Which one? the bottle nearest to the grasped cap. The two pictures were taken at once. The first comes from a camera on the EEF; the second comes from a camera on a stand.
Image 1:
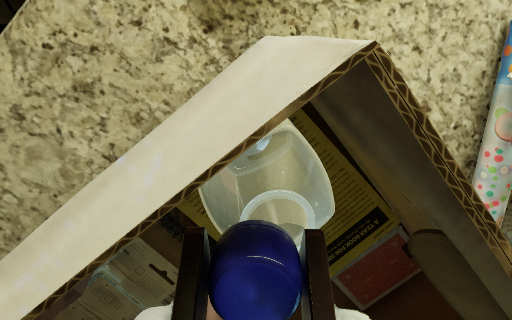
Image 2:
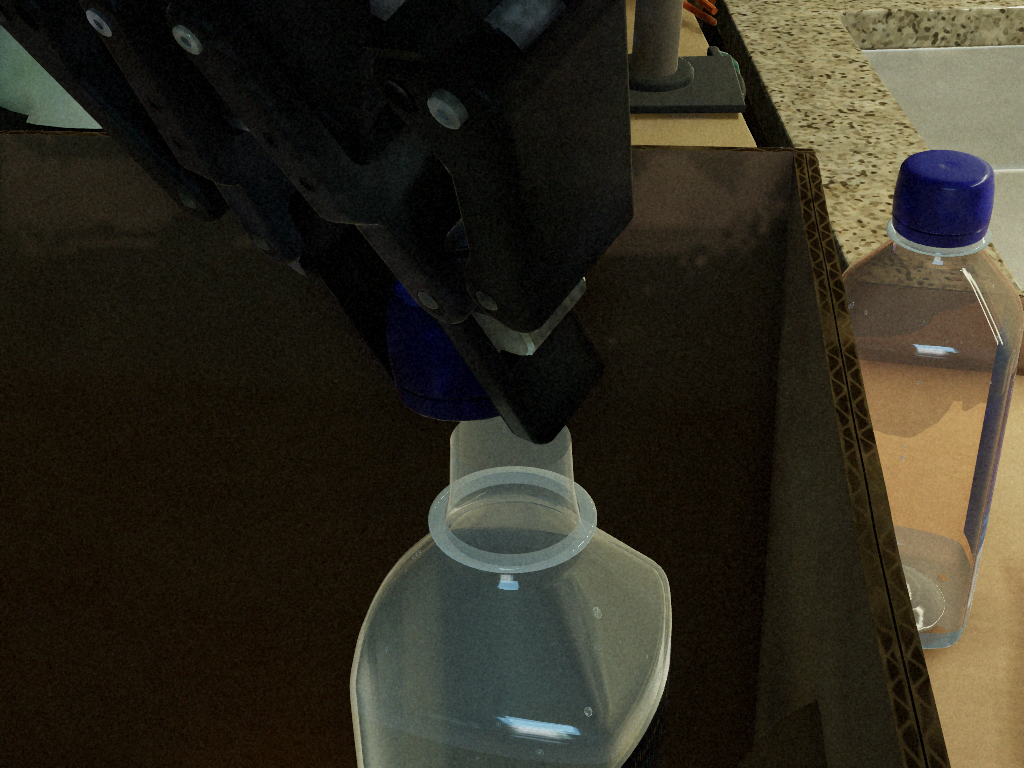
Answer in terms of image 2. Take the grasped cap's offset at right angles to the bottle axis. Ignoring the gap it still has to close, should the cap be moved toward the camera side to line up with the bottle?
Yes
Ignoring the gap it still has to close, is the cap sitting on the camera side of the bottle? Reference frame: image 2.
No
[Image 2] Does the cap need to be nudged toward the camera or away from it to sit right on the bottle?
Toward it
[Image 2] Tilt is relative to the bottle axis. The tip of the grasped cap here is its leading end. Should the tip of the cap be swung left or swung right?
It should be swung left.
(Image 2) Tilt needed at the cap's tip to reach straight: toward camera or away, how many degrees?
Away, 4°
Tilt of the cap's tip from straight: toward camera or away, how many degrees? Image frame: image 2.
Toward, 4°
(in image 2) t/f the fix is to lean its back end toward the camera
true
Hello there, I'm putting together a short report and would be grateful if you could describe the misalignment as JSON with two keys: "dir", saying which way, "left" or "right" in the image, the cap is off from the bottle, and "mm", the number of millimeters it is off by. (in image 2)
{"dir": "left", "mm": 6}
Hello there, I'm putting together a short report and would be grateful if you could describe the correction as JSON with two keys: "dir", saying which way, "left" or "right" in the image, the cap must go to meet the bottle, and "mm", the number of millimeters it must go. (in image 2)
{"dir": "right", "mm": 6}
